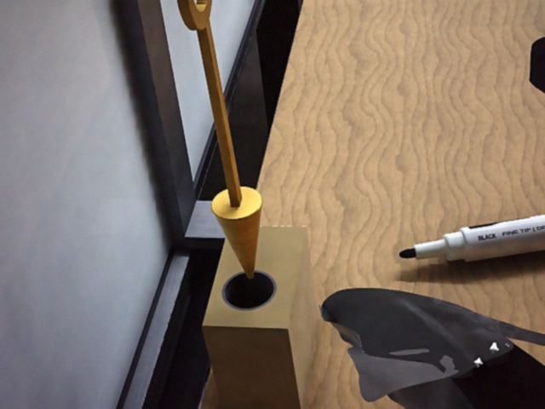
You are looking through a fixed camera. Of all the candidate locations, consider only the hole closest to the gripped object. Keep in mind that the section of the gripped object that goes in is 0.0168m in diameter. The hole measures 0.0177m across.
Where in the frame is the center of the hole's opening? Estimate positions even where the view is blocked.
(249, 289)

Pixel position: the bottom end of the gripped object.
(250, 277)

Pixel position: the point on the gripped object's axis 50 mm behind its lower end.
(229, 163)

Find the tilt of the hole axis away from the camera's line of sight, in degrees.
44°

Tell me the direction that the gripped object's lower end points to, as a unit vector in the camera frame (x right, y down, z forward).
[0.12, 0.77, 0.63]

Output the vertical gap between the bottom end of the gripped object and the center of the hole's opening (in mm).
7.7 mm

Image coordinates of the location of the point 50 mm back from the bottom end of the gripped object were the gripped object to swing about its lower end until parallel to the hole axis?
(229, 165)

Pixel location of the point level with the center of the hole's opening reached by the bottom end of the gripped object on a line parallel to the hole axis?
(253, 292)

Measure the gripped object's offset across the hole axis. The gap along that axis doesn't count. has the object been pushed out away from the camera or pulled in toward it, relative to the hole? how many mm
pulled in toward the camera, 1.8 mm

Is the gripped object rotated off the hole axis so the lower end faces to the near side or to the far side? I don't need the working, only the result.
Near side

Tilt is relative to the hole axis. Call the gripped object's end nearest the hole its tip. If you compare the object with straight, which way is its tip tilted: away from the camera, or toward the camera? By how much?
Toward the camera, 2 degrees

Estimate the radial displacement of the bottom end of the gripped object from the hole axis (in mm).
2.3 mm
